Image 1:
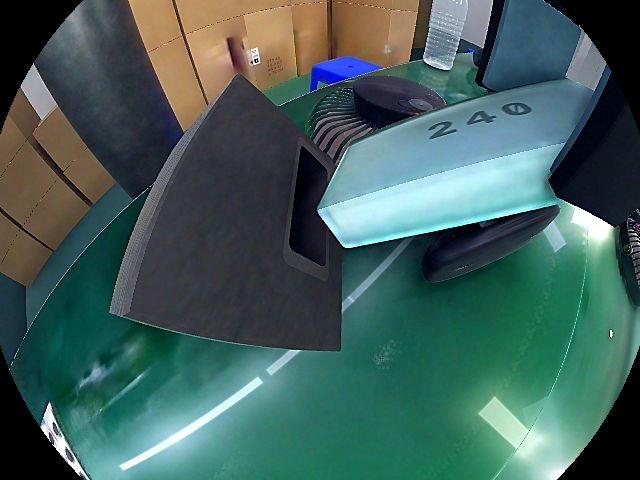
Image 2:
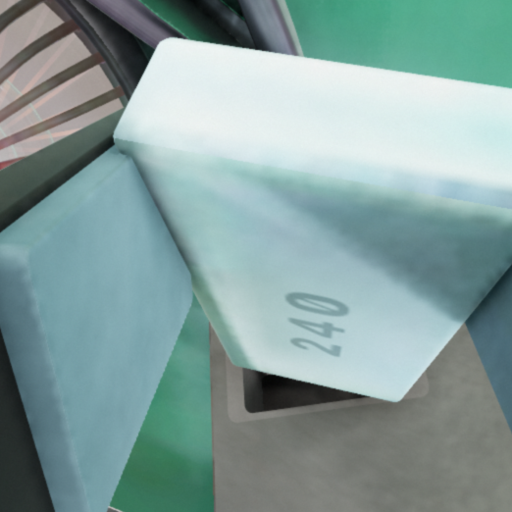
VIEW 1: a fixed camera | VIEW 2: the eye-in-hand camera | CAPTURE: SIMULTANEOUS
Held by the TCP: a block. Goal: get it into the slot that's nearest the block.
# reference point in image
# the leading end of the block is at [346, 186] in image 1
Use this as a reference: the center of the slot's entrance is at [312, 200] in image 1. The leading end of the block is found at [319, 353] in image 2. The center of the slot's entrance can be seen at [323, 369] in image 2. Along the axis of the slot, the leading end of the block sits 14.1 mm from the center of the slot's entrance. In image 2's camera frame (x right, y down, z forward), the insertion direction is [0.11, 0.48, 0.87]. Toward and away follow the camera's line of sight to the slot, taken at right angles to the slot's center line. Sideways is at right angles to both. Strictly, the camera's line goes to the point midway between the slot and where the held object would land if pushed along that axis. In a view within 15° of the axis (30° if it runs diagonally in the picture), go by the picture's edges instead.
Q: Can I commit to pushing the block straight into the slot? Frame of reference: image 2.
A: Not yet. Tilt the block's back end 5° left, pivoting on its leading end. Twist it 19° counterclockwise, as seen from its back end. Then slide it straight in.
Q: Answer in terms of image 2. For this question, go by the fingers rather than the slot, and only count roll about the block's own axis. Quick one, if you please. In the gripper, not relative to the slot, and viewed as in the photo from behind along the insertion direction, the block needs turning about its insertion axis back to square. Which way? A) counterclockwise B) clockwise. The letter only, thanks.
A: A
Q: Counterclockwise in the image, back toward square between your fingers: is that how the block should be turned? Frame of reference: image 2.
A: Yes
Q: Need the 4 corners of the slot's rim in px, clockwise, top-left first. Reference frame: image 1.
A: [301, 144], [327, 170], [325, 268], [288, 248]
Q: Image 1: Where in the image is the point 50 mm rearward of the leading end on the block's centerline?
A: [501, 140]
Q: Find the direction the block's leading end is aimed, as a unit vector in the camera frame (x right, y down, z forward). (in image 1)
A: [-0.79, 0.18, 0.59]
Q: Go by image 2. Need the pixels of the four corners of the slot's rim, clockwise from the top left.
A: [241, 348], [398, 326], [412, 390], [245, 414]
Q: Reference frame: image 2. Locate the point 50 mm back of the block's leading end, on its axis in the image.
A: [324, 273]
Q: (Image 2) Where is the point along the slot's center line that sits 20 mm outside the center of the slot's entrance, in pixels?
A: [317, 348]
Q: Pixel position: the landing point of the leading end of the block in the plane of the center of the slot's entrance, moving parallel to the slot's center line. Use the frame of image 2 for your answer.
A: [323, 367]
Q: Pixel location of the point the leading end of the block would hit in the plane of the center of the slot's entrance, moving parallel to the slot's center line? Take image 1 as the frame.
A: [312, 201]
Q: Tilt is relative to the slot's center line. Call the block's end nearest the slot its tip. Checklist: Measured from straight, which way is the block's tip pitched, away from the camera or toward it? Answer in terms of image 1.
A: The tip is pitched 4° away from the camera.
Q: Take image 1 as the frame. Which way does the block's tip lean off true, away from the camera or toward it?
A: Away
